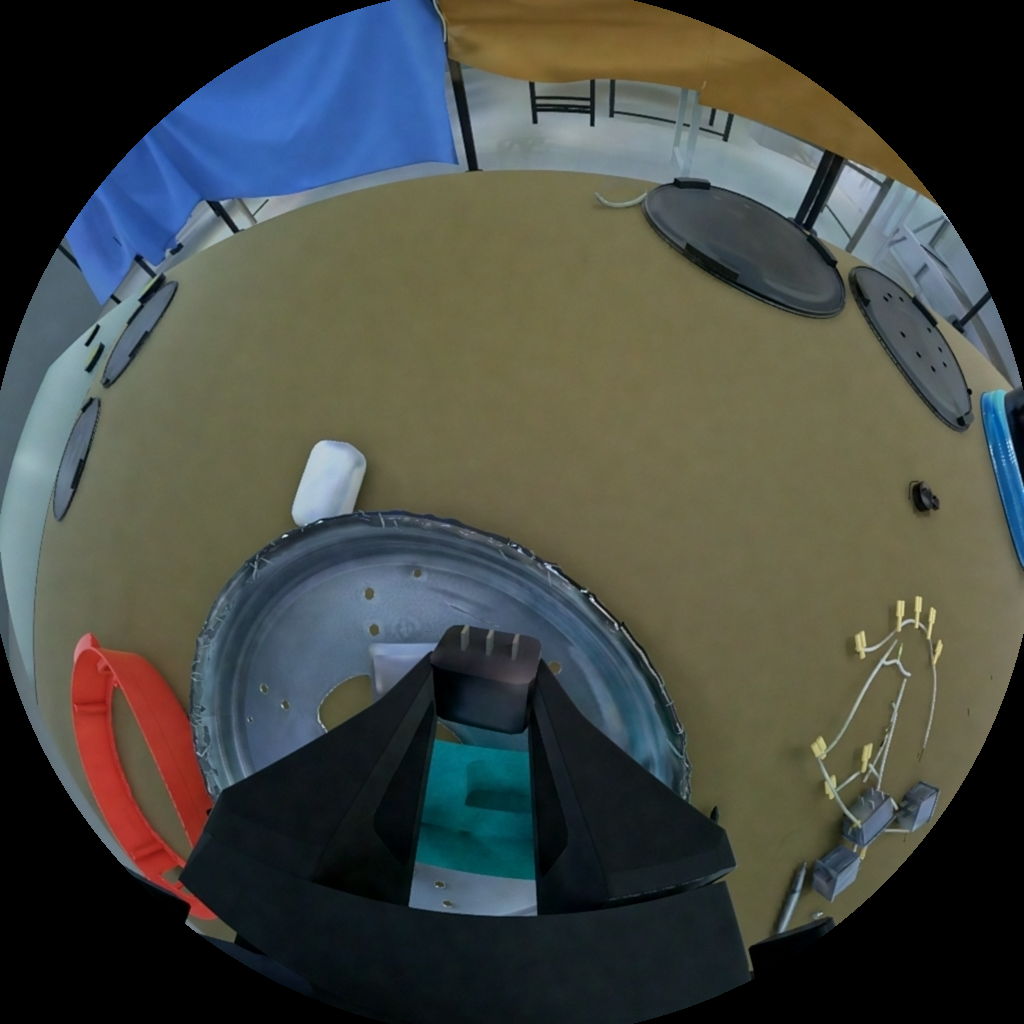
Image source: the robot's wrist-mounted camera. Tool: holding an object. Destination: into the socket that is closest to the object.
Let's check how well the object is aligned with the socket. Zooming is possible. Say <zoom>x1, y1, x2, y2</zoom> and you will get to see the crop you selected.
<zoom>350, 570, 640, 860</zoom>
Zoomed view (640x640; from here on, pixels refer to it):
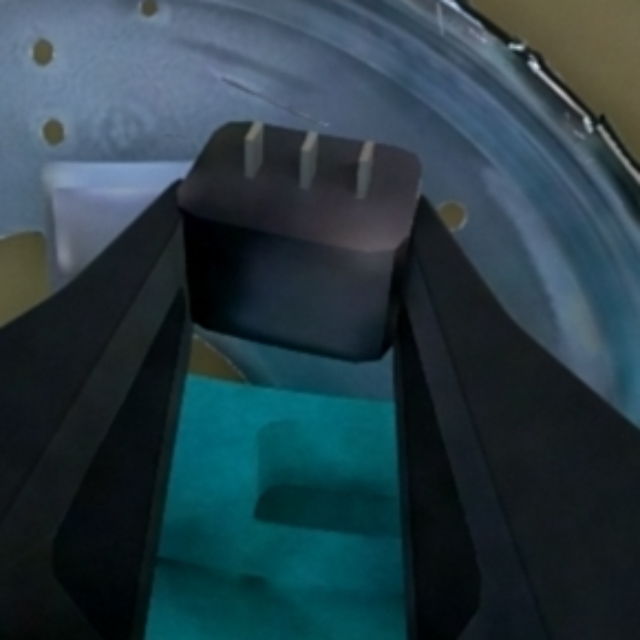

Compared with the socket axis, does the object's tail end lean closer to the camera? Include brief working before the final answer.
Leading end at [299, 293]
20 mm back along its center line: [303, 187]
If it were straight, that would be at [303, 168]
The difference has a component of 15.4 px closer to the camera
At about 3.36 px/mm, that's 15.4 / 3.36 = 4.6 mm
Its tail end leans asin(4.6 / 20) = 13° that way, so its leading end points farther from the camera
Answer: Yes

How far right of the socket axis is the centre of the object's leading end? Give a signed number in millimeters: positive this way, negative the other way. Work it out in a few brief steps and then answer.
Leading end at [299, 293], socket at [349, 476]
Gap along the axis ≈ 27.5 mm
Pushed straight in, it lands at [296, 430]
Its miss has a component of 55.8 px left
Scale that way ≈ 6.74 px/mm
Offset = 55.8 / 6.74 = 8.3 mm
Answer: -8.3

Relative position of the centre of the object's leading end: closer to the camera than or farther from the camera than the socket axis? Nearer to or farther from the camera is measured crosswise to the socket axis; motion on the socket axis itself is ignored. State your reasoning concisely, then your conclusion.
Leading end at [299, 293], socket at [349, 476]
Gap along the axis ≈ 27.5 mm
Pushed straight in, it lands at [296, 430]
Its miss has a component of 43.6 px farther from the camera
Scale that way ≈ 4.39 px/mm
Offset = 43.6 / 4.39 = 9.9 mm
Answer: Farther

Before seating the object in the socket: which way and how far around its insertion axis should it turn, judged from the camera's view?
counterclockwise 4°

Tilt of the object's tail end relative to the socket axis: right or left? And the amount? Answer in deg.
Right, 1 deg

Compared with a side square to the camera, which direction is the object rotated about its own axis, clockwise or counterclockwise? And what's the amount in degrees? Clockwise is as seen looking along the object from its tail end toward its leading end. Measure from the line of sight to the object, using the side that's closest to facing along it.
Clockwise, 13 deg

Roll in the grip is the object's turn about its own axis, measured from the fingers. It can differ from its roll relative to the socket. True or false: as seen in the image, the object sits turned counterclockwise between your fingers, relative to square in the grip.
False

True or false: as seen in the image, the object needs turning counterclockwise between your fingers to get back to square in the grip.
True

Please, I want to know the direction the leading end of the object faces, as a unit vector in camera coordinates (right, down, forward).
[-0.06, 0.95, 0.29]
